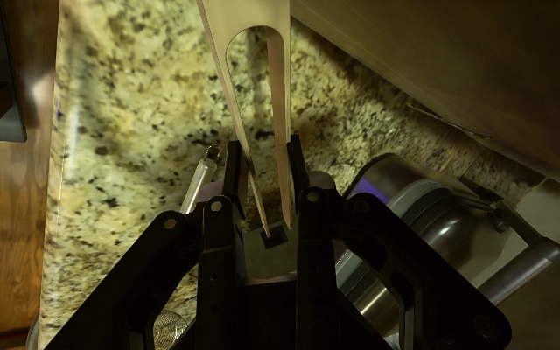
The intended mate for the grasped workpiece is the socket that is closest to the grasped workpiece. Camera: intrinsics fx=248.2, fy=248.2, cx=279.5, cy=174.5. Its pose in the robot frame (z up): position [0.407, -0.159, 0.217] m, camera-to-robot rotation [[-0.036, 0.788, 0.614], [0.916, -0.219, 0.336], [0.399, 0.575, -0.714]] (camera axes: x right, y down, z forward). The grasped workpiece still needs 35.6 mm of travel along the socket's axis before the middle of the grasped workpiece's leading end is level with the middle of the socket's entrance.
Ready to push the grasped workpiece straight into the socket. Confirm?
No. Swing the grasped workpiece's back end 5° to the right, pivoting on its leading end. Move the grasped workpiece 2 mm to the left. Then guide it straight in.
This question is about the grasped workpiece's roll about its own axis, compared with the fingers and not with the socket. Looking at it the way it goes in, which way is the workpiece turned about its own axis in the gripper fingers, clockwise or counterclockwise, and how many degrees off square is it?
18° counterclockwise
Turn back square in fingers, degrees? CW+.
+18°
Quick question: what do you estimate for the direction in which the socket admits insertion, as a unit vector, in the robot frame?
[0.93, 0.14, -0.35]
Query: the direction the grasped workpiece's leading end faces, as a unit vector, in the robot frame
[0.93, 0.21, -0.30]
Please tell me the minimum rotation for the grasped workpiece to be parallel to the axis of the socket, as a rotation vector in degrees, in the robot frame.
[-2, 3, -4]
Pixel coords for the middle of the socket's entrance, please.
[274, 236]
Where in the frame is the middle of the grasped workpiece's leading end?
[277, 226]
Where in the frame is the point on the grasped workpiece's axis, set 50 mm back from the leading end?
[273, 206]
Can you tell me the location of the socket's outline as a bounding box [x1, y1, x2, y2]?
[259, 224, 288, 249]
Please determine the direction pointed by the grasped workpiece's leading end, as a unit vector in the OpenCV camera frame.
[0.04, 0.52, 0.85]
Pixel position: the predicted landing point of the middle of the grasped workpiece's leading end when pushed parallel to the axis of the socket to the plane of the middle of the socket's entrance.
[275, 237]
